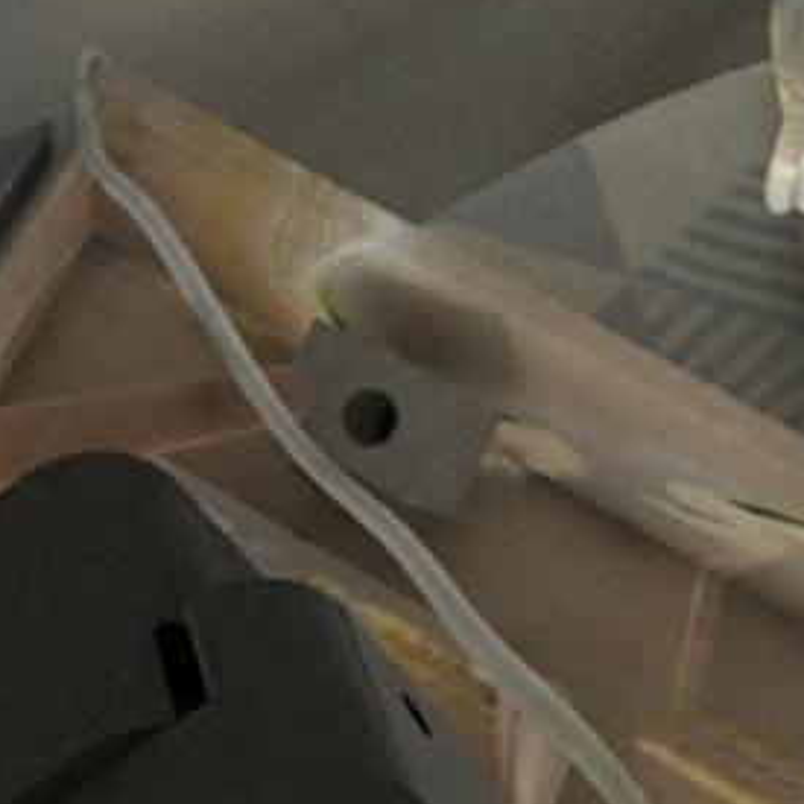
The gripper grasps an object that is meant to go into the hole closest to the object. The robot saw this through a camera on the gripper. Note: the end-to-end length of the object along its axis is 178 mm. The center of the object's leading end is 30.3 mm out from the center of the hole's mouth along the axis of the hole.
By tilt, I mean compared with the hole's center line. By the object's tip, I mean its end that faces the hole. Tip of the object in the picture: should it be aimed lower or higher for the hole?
lower

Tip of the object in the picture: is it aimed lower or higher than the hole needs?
higher

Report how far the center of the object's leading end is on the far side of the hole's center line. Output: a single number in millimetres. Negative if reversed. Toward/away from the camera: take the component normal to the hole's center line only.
+3.4

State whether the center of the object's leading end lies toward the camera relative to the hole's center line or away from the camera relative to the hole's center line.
Away

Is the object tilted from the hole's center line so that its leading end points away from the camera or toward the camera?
Away

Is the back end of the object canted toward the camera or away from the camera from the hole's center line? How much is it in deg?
Toward, 10°

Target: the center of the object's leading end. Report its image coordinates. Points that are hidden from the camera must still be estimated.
(285, 393)

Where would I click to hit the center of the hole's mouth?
(369, 417)

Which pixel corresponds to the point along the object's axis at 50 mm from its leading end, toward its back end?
(187, 412)

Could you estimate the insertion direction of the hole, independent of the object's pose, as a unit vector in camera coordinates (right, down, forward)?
[0.49, 0.25, 0.83]

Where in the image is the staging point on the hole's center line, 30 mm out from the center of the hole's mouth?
(305, 395)

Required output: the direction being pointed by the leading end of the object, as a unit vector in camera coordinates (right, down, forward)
[0.39, 0.07, 0.92]

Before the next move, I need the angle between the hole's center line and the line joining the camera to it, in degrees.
22°

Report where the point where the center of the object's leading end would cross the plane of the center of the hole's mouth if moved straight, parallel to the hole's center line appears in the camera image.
(350, 416)

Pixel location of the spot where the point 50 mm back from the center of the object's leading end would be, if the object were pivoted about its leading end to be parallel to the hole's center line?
(151, 346)

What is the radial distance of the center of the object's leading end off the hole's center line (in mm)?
3.5 mm
